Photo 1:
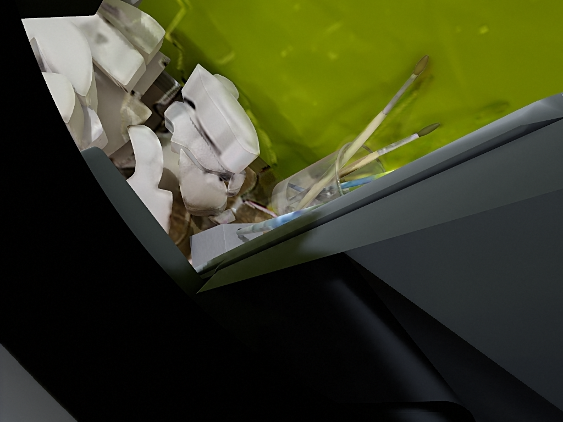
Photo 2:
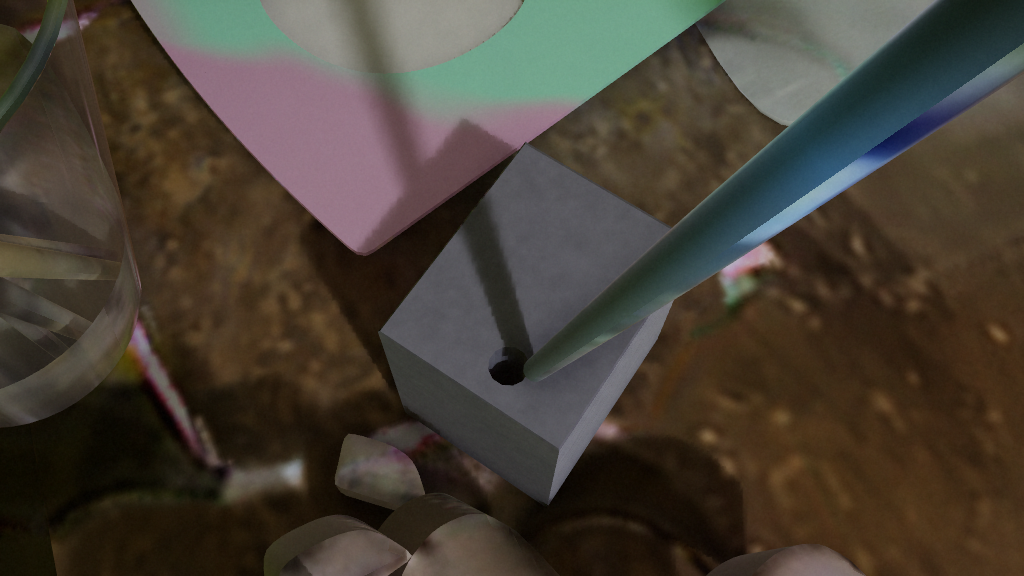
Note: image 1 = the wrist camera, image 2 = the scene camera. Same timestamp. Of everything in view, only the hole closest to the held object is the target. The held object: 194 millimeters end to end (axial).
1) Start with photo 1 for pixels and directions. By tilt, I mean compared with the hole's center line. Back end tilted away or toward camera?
toward
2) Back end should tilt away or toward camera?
away
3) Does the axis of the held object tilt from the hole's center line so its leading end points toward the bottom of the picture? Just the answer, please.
No
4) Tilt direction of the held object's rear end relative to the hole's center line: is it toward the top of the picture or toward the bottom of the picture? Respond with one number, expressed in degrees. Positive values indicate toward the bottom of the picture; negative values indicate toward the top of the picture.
2
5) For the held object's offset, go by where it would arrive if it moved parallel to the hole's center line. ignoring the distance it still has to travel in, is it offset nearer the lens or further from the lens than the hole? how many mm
nearer the lens, 4.2 mm
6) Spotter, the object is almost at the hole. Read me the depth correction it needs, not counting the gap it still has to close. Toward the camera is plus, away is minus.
-4.2 mm
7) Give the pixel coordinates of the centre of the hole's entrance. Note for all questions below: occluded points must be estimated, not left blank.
[240, 232]
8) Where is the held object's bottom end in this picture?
[238, 232]
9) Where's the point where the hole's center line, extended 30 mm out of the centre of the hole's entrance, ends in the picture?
[268, 223]
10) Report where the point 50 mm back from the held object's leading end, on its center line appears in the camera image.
[270, 225]
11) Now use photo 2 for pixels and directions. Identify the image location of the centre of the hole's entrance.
[508, 366]
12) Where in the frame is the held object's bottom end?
[534, 370]
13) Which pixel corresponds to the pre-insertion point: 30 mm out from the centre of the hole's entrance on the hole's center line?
[509, 288]
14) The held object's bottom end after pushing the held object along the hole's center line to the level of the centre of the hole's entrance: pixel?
[533, 377]
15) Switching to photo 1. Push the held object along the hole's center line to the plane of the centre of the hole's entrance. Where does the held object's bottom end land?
[235, 233]
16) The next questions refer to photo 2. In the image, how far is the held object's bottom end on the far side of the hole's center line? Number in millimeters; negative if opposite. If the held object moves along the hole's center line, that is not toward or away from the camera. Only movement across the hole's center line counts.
-1.6
